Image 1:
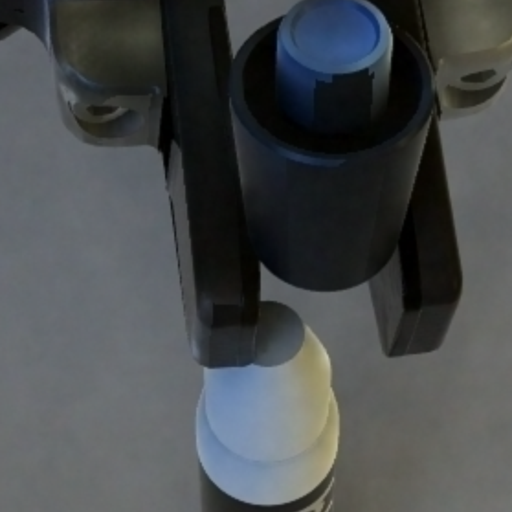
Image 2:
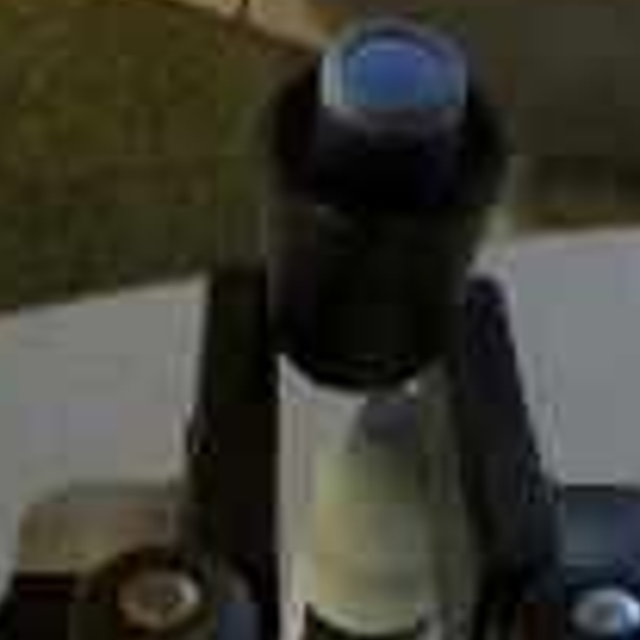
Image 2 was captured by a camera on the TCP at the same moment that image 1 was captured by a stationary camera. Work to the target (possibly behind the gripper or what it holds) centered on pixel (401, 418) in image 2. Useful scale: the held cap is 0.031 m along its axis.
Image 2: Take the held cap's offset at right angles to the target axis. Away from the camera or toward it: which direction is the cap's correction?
Away from the camera.
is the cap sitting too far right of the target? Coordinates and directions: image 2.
no
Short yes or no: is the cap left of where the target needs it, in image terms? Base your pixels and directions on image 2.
Yes
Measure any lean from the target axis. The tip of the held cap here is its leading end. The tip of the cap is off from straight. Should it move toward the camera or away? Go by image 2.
toward
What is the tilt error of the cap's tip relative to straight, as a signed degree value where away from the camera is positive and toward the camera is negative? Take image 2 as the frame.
+6°
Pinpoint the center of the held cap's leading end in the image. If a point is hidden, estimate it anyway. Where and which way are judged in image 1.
(323, 231)
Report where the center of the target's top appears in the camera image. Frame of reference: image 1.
(267, 333)
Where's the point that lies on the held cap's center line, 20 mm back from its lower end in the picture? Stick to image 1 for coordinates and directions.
(330, 106)
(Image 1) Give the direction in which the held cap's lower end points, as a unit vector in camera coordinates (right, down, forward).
[-0.01, 0.60, 0.80]
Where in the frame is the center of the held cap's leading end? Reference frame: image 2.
(358, 324)
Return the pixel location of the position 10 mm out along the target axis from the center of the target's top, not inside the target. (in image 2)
(414, 352)
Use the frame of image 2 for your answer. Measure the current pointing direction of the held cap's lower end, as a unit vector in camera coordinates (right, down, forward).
[-0.12, 0.66, 0.74]
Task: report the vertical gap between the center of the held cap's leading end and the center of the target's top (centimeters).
1.65
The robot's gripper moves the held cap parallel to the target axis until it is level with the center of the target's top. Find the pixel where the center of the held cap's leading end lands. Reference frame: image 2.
(341, 438)
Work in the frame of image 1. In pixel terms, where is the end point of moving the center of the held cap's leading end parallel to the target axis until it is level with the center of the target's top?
(319, 305)
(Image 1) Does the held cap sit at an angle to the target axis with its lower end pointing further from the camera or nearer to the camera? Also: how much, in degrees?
6 degrees nearer
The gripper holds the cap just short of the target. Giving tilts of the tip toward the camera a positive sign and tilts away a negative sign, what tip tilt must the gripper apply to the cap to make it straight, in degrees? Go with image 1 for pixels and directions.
-6°
